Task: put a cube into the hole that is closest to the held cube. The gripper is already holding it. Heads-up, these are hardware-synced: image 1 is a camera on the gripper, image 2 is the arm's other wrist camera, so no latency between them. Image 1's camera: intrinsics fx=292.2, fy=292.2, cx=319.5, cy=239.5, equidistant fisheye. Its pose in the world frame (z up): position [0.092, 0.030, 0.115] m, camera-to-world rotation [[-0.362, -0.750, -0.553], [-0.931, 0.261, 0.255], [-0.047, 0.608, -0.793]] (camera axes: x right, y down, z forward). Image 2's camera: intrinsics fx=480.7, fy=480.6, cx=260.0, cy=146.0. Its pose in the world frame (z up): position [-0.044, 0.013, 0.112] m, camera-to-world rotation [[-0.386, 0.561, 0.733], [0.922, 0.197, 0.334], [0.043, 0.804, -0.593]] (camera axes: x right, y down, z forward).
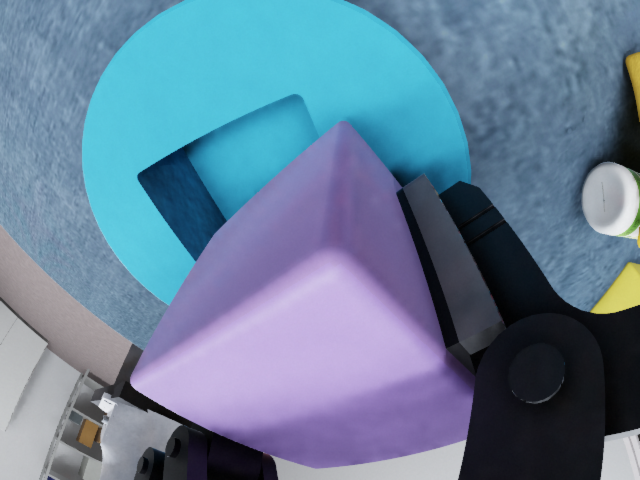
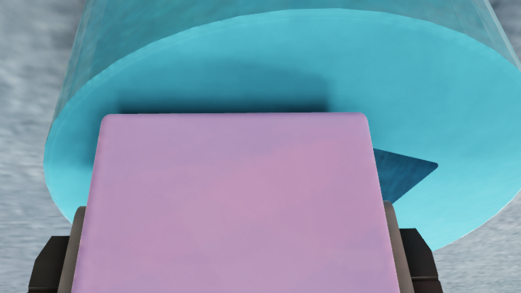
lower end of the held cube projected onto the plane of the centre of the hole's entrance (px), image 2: (236, 160)
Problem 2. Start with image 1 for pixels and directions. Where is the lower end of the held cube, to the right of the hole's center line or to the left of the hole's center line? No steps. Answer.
right
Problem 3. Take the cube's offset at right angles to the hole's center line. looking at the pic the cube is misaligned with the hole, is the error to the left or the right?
to the right
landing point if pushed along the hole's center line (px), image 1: (335, 237)
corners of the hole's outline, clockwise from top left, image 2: (233, 115), (441, 164), (328, 255), (167, 232)
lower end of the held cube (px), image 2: (237, 176)
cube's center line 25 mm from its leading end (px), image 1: (330, 314)
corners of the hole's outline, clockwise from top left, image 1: (134, 175), (299, 91), (370, 268), (228, 301)
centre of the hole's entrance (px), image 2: (292, 201)
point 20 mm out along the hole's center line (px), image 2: (298, 271)
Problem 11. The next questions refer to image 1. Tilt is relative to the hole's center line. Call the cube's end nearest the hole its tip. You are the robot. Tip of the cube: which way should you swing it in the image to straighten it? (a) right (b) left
b
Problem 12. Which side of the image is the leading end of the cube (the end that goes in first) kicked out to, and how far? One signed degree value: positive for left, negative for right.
-3°
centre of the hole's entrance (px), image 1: (251, 222)
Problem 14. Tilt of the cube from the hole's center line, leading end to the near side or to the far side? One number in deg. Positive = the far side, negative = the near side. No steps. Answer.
3
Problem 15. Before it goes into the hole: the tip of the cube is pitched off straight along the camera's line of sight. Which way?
Away from the lens
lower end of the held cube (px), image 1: (335, 247)
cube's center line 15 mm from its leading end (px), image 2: (237, 237)
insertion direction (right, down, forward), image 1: [0.05, -0.61, 0.79]
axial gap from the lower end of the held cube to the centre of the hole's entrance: 4 mm
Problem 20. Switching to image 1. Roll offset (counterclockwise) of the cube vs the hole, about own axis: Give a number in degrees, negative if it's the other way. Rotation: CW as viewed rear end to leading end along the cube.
21
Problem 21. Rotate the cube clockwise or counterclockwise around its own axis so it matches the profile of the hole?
clockwise
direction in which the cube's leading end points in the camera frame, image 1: [0.09, -0.56, 0.82]
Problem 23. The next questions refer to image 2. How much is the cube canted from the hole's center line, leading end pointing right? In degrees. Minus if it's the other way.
1
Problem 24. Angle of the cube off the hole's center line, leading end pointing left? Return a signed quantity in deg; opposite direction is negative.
-1
